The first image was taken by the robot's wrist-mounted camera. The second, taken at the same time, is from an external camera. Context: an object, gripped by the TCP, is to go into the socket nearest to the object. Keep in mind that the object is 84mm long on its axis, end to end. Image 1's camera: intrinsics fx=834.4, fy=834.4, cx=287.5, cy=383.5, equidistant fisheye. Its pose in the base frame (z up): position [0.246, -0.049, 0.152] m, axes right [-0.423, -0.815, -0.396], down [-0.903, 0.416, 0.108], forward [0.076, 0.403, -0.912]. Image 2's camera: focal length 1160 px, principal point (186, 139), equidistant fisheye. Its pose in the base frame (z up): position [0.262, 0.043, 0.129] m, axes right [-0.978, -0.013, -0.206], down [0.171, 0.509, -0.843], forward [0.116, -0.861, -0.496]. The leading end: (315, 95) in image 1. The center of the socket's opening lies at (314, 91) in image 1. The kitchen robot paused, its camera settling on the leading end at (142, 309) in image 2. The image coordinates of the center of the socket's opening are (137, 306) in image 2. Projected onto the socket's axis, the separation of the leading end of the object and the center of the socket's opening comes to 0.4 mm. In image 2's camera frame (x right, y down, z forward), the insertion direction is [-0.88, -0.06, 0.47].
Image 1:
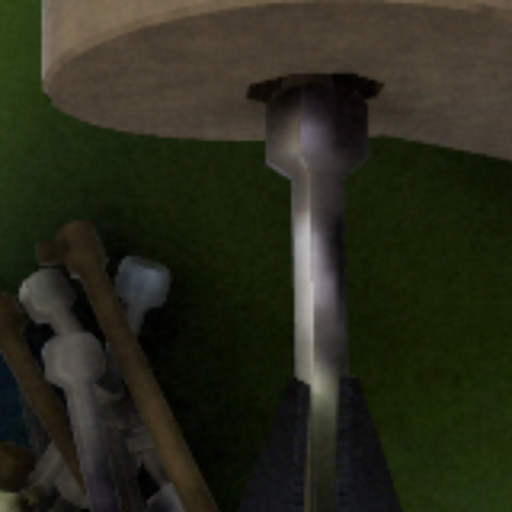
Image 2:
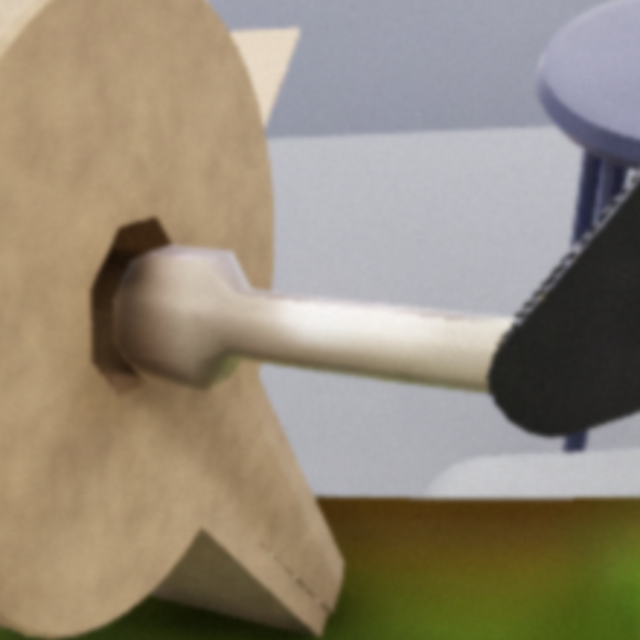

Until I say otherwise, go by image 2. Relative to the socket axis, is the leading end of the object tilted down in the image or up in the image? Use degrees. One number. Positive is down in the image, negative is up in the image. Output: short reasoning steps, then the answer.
Leading end at (142, 309)
20 mm back along its center line: (375, 341)
If it were straight, that would be at (376, 342)
The difference has a component of 1.2 px up in the image
At about 13.54 px/mm, that's 1.2 / 13.54 = 0.1 mm
Its back end leans asin(0.1 / 20) = 0° that way
Final answer: 0
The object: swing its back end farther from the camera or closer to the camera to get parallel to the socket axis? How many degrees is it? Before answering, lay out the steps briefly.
If it were straight, the object would be seen about 61° from end-on
It's seen about 60° from end-on
Its back end leans 61 - 60 = 1° closer to the camera, so its leading end points farther from the camera
Final answer: farther, 1 deg
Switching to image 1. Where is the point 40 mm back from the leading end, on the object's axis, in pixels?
(323, 476)
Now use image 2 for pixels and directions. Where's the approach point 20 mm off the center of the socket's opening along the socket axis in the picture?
(372, 338)
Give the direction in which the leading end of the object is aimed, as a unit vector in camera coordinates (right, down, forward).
[-0.87, -0.05, 0.48]
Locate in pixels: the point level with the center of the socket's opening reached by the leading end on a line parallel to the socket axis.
(138, 309)
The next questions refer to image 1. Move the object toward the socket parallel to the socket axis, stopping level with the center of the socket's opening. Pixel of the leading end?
(314, 91)
